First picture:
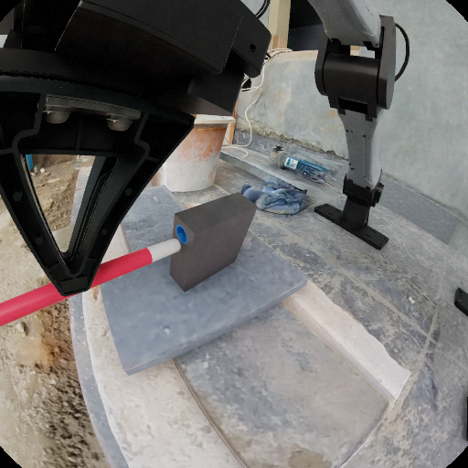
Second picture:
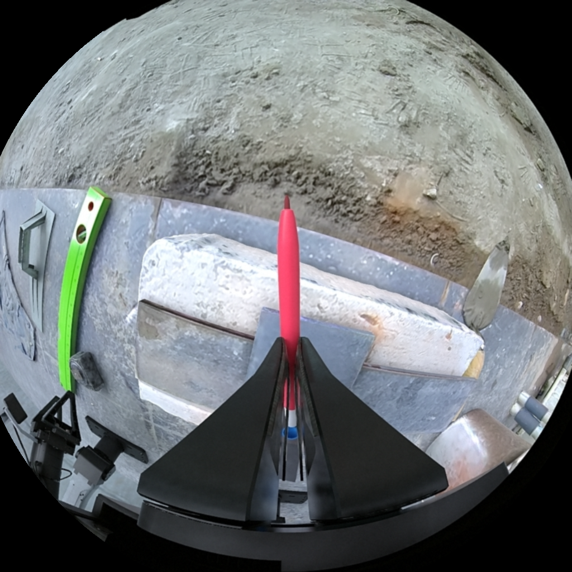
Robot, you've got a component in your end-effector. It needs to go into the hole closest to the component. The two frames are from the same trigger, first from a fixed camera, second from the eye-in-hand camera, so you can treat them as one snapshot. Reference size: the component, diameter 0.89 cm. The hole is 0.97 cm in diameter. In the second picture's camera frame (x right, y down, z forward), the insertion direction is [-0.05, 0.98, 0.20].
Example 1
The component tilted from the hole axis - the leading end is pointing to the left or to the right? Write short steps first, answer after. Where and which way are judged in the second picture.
Leading end at (291, 423)
50 mm back along its center line: (291, 368)
If it were straight, that would be at (297, 360)
The difference has a component of 5.7 px to the left
At about 1.92 px/mm, that's 5.7 / 1.92 = 3.0 mm
Its back end leans asin(3.0 / 50) = 3° that way, so its leading end points to the right
So: right

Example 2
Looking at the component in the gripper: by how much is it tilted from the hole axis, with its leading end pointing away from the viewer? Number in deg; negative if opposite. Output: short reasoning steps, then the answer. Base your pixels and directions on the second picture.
Leading end at (291, 423)
50 mm back along its center line: (291, 368)
If it were straight, that would be at (297, 360)
The difference has a component of 6.8 px toward the viewer
At about 1.01 px/mm, that's 6.8 / 1.01 = 6.7 mm
Its back end leans asin(6.7 / 50) = 8° that way, so its leading end points away from the viewer
So: 8

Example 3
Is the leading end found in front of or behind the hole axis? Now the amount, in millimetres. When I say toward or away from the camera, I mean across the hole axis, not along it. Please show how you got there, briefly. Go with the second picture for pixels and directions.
The second picture: leading end at (291, 423), hole at (291, 432)
The first picture: leading end at (177, 244), hole at (181, 234)
Let g be the gap along the axis, d the offset away from the second picture's camera, and s the offset to the right in the second picture
s ≈ -0.1 mm
In the second picture it looks 6.5 mm out along the axis: 0.64 g + 0.77 d = 6.5
In the first picture it looks 4.7 mm out along the axis: 0.88 g + 0.32 d + 0.34 s = 4.7
Solving: g = 3.3 mm, d = 5.7 mm
So: 5.7 mm behind
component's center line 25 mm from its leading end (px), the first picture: (140, 258)
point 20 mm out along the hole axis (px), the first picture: (151, 247)
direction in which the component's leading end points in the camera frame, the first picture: [0.61, -0.26, 0.75]
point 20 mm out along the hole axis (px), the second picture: (293, 412)
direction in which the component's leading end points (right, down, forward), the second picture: [0.03, 0.94, 0.33]
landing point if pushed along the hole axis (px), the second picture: (291, 426)
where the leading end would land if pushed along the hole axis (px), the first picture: (181, 242)
